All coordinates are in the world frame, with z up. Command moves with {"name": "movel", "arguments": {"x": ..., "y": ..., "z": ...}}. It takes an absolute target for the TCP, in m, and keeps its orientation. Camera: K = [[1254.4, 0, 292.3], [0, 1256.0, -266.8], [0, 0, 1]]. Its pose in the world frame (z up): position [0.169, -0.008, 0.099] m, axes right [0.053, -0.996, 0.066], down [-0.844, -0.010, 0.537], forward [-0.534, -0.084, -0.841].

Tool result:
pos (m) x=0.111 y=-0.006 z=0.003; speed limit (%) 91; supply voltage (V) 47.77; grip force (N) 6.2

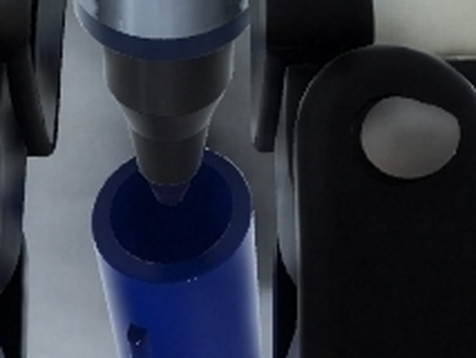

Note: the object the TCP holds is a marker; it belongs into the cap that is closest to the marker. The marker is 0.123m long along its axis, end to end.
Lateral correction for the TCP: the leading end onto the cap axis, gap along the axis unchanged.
{"name": "movel", "arguments": {"x": 0.111, "y": -0.006, "z": 0.003}}
